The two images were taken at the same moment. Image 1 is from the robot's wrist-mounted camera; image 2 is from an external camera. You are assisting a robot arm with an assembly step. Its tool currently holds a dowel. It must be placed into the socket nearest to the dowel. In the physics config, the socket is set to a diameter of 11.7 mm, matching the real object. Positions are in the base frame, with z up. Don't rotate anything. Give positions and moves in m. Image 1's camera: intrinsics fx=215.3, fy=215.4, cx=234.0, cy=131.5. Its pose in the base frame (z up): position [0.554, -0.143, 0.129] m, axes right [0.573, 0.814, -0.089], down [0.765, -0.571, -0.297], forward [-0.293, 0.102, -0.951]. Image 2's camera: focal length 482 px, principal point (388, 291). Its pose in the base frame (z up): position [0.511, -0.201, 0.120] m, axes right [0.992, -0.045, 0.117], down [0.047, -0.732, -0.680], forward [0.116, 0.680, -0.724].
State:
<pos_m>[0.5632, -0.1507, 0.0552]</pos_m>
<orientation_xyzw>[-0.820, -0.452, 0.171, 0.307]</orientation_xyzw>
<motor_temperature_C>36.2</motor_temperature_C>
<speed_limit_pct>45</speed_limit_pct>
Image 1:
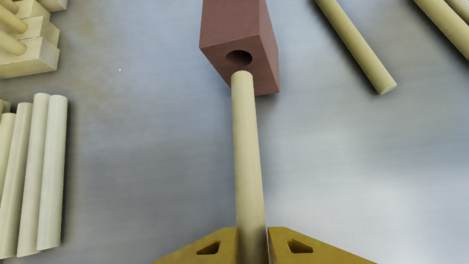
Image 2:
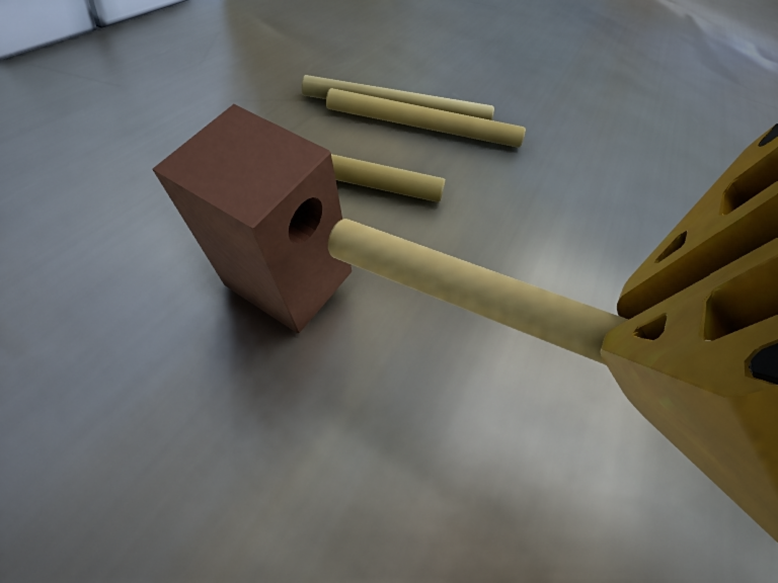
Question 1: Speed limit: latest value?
45%
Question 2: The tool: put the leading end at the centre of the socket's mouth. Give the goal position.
[0.5557, -0.1467, 0.0561]
